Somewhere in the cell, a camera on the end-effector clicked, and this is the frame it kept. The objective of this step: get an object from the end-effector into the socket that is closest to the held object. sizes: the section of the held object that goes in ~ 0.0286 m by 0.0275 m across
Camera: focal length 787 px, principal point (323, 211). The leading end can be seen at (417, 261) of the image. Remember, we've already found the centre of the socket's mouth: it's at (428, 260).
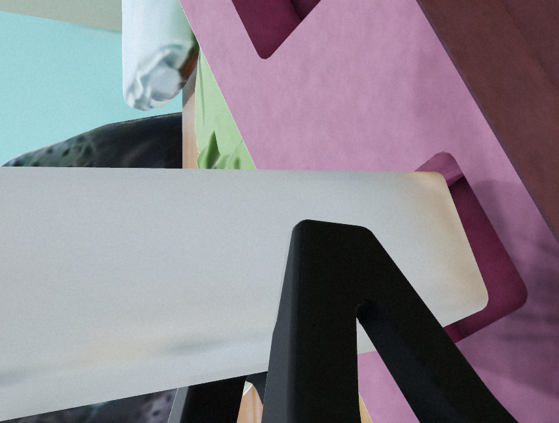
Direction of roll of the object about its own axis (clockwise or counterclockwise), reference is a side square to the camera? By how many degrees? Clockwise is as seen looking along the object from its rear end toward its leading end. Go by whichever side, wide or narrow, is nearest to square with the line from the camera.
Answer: 19.9° counterclockwise
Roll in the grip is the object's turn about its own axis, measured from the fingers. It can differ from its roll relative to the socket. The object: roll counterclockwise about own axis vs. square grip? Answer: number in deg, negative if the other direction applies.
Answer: -1.5
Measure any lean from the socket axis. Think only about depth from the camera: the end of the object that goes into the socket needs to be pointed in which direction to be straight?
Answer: Away from the camera
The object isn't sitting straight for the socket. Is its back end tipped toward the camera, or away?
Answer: Away
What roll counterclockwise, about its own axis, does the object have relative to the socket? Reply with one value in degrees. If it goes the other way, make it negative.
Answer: -5.1
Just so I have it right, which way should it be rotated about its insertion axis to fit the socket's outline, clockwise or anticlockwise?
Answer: Anticlockwise
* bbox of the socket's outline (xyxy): [342, 141, 533, 371]
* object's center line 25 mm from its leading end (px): (318, 268)
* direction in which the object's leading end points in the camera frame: [0.77, -0.01, 0.64]
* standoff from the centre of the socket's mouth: 4 mm
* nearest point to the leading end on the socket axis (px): (416, 262)
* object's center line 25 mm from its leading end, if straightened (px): (328, 278)
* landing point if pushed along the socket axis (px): (429, 259)
